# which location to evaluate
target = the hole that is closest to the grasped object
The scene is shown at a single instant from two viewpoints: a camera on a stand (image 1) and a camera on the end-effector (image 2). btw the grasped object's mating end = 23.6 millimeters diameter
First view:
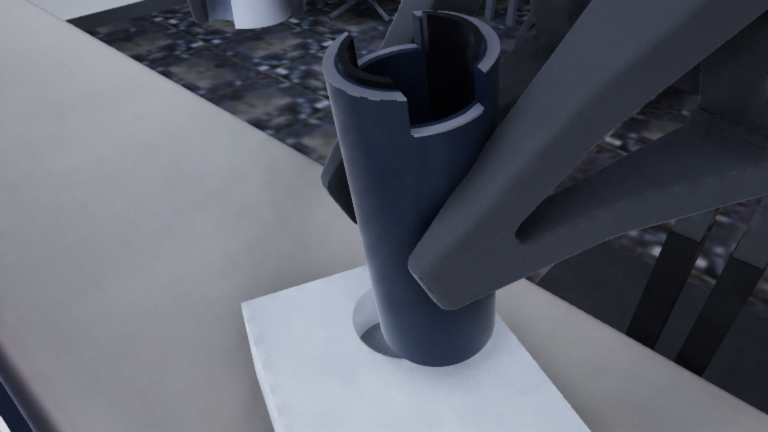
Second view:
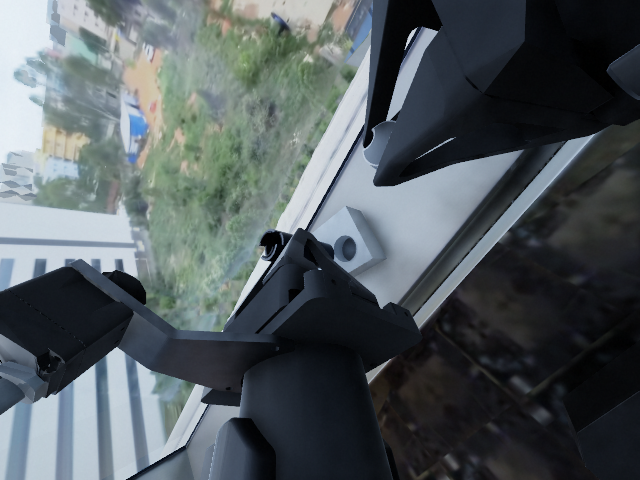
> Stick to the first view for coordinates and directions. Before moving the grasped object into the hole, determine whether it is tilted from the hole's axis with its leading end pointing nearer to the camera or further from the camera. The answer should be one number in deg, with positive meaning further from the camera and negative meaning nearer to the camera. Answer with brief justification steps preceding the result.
Leading end at (437, 318)
50 mm back along its center line: (416, 116)
If it were straight, that would be at (459, 98)
The difference has a component of 16.6 px nearer to the camera
At about 3.17 px/mm, that's 16.6 / 3.17 = 5.2 mm
Its rear end leans asin(5.2 / 50) = 6° that way, so its leading end points further from the camera
Answer: 6
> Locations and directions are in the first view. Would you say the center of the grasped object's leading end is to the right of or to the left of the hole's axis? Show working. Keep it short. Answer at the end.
Leading end at (437, 318), hole at (403, 316)
Gap along the axis ≈ 13.9 mm
Pushed straight in, it lands at (433, 360)
Its miss has a component of 32.2 px to the right
Scale that way ≈ 4.34 px/mm
Offset = 32.2 / 4.34 = 7.4 mm
Answer: Right
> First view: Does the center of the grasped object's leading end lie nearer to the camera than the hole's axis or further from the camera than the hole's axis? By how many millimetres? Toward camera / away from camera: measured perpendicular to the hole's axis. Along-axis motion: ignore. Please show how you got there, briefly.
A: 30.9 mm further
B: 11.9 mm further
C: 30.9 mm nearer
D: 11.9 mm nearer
The first view: leading end at (437, 318), hole at (403, 316)
The second view: leading end at (325, 256), hole at (344, 248)
Let g be the gap along the axis, d the offset away from the first view's camera, and s the offset to the right in the first view
s ≈ 7.4 mm
In the first view it looks 0.0 mm out along the axis: 0.66 g + 0.75 d - 0.03 s = 0.0
In the second view it looks 17.1 mm out along the axis: 0.54 g - 0.84 d - 0.05 s = 17.1
Solving: g = 13.9 mm, d = -11.9 mm
Answer: D
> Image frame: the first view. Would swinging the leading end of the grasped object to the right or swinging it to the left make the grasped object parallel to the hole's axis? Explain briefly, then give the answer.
Leading end at (437, 318)
50 mm back along its center line: (416, 116)
If it were straight, that would be at (459, 98)
The difference has a component of 42.0 px to the left
At about 6.75 px/mm, that's 42.0 / 6.75 = 6.2 mm
Its rear end leans asin(6.2 / 50) = 7° that way, so its leading end points to the right
Answer: Left
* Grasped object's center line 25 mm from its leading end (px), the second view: (304, 252)
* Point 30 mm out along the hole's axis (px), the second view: (324, 247)
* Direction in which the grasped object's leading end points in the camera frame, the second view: [0.70, 0.19, 0.69]
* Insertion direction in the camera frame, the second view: [0.63, 0.07, 0.77]
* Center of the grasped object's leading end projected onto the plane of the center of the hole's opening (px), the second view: (334, 256)
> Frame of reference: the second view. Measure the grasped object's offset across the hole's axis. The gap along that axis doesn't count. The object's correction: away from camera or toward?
Toward the camera.
